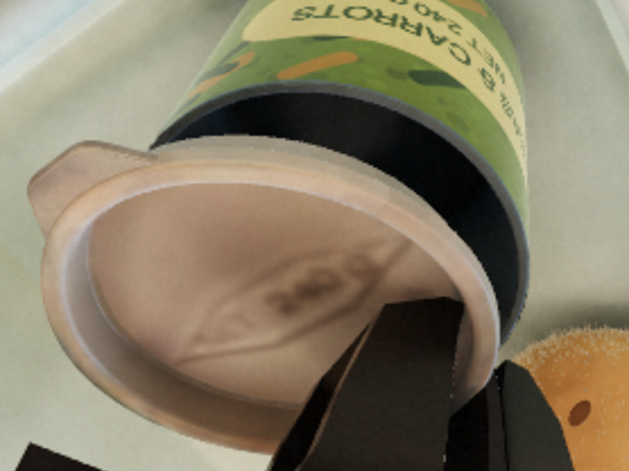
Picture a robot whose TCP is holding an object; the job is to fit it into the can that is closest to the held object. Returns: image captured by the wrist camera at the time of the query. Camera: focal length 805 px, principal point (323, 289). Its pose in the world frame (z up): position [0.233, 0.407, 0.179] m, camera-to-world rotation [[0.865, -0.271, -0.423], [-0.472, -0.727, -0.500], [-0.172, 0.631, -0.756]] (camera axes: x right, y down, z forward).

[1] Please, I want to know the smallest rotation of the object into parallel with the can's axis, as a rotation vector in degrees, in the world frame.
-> [-10, 1, 0]
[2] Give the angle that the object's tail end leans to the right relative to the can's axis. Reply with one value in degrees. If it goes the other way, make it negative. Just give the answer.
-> 6
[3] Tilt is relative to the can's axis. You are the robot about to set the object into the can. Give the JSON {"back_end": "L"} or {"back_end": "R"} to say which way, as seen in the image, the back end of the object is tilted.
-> {"back_end": "R"}
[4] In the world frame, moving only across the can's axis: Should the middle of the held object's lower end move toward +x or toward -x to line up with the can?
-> +x
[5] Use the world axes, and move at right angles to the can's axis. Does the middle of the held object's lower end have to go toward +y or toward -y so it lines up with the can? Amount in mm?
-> 3.4 mm -y
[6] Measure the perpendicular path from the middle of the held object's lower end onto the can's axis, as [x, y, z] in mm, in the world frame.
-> [4.3, -3.4, 0.0]
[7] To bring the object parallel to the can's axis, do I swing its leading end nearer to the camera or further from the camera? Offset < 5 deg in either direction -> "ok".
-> Further
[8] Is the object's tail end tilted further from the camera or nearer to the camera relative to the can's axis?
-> Further
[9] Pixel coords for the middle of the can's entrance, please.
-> (319, 271)
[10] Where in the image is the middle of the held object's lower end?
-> (276, 291)
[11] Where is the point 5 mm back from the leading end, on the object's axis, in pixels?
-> (271, 317)
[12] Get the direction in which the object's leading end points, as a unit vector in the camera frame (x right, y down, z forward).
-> [0.10, -0.75, 0.66]
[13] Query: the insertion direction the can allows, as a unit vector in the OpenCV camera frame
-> [0.17, -0.63, 0.76]
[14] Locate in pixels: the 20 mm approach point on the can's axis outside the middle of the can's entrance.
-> (294, 362)
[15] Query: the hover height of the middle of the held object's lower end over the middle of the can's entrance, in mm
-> 6.7
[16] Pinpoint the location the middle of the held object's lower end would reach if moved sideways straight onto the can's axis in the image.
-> (311, 299)
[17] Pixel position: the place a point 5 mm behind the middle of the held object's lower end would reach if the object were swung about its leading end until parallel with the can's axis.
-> (268, 313)
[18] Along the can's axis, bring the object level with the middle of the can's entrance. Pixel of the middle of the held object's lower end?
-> (285, 263)
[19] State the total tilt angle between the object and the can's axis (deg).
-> 10
